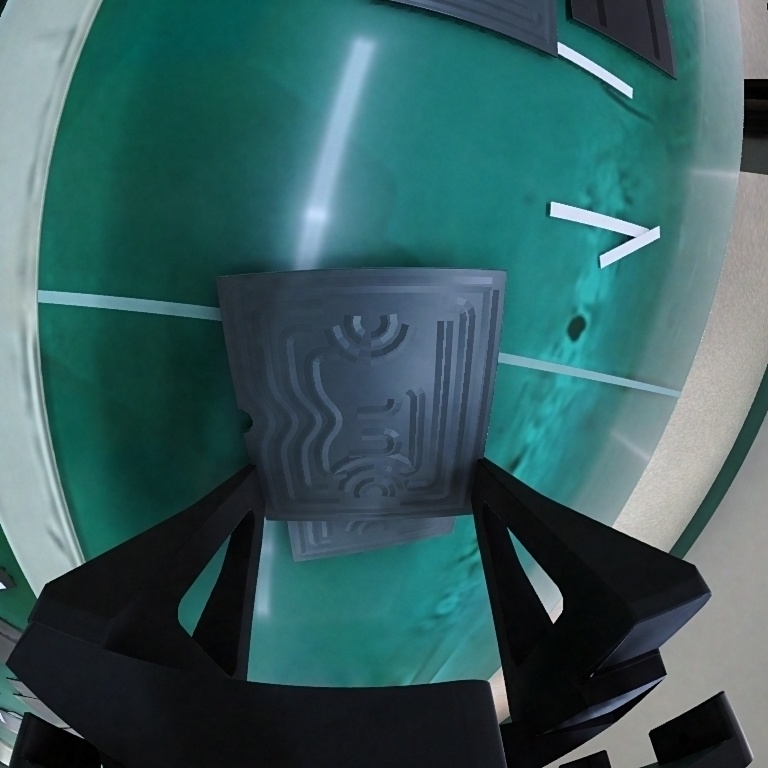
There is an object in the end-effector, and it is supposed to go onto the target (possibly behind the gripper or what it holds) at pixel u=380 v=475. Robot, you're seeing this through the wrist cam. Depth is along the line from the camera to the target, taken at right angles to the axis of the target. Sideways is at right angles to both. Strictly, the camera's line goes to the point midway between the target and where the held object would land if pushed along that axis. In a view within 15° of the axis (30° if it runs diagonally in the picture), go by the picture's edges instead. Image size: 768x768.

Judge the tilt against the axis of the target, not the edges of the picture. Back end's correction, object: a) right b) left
a
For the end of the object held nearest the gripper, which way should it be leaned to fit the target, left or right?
right
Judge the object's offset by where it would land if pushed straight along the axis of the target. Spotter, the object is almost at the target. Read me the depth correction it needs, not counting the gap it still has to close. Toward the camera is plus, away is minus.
-34.2 mm
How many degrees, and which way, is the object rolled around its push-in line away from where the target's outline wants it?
3° counterclockwise.
